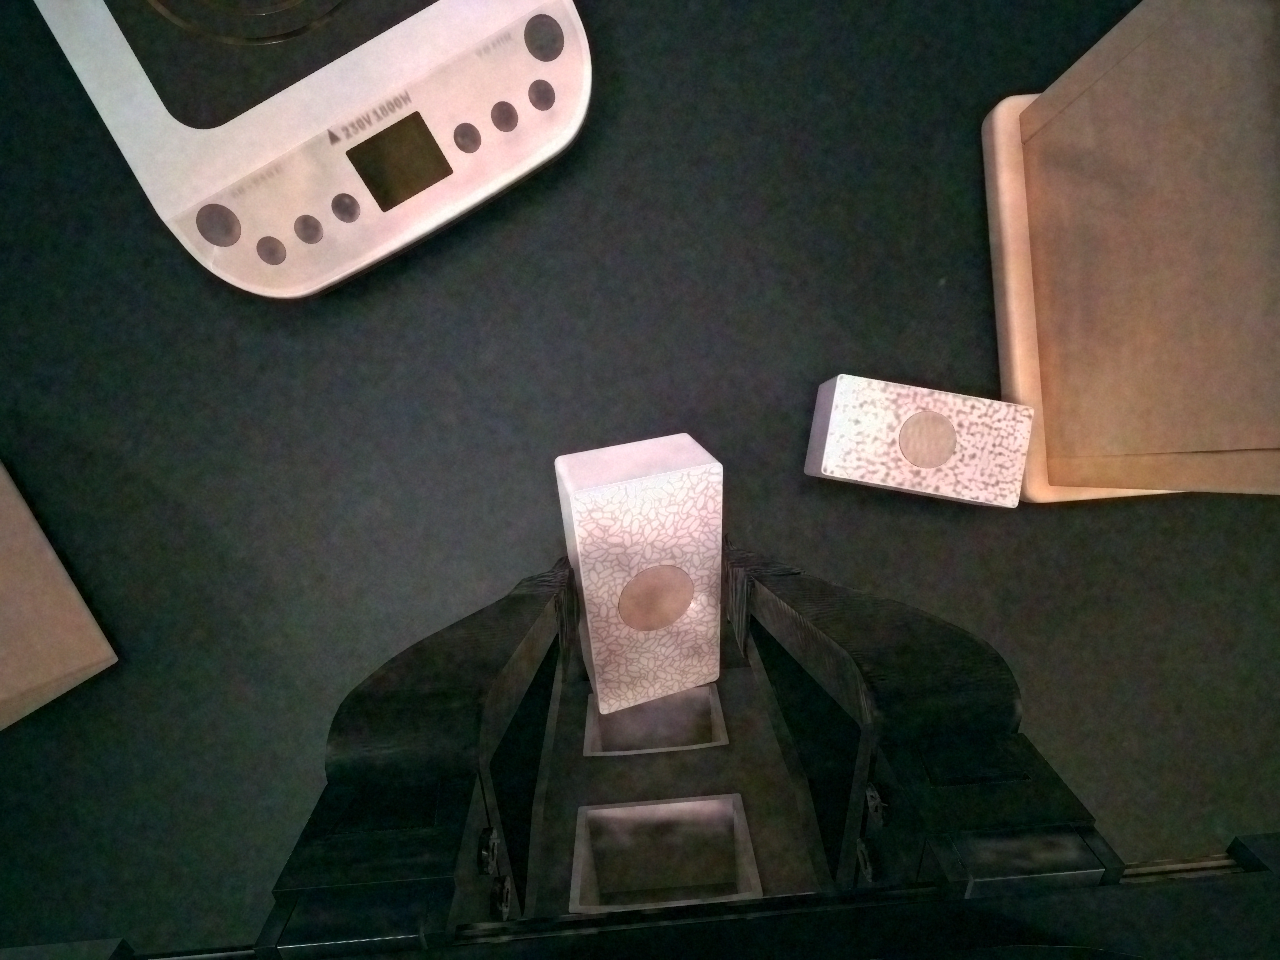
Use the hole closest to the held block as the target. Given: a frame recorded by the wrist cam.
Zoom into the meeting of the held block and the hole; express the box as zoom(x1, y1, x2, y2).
zoom(400, 320, 820, 740)
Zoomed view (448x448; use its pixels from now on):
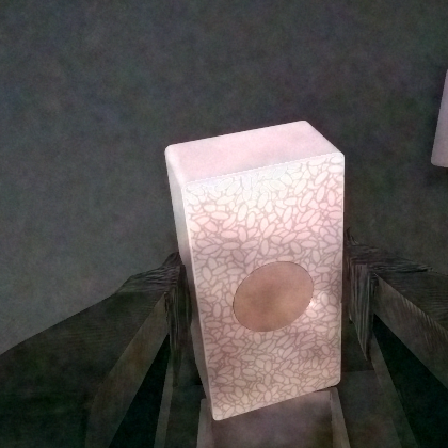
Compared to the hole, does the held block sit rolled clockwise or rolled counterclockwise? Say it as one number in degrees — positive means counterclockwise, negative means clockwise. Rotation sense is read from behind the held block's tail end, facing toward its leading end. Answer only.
16.1
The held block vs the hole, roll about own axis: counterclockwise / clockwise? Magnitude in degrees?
Counterclockwise, 16.1°
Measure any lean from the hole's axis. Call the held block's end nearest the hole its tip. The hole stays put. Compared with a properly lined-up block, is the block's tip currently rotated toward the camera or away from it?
The tip is rotated 7.1° away from the camera.
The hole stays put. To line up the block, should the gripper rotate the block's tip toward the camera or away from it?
Rotate the tip 7.1° toward the camera.
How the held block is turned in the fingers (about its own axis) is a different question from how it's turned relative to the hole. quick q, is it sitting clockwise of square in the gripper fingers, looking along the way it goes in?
no
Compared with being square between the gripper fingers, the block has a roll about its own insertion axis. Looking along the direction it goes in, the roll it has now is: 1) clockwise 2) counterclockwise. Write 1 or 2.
2
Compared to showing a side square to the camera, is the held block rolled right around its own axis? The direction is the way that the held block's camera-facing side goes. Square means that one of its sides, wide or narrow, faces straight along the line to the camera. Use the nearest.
Yes
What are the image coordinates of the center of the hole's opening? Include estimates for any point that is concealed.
(270,424)
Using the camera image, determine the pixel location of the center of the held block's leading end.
(266,374)
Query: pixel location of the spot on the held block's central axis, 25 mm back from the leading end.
(261,305)
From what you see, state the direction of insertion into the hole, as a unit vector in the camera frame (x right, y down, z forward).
[0.08, 0.94, 0.34]
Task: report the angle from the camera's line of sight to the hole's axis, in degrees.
46.0°
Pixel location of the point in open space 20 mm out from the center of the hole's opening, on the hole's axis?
(265,368)
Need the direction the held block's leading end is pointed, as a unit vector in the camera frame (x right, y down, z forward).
[0.06, 0.89, 0.46]
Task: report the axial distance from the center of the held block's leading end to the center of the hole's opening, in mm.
17 mm
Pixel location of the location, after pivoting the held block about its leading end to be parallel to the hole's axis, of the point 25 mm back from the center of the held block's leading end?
(259,298)
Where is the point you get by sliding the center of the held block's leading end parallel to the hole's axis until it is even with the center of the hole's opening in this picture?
(271,422)
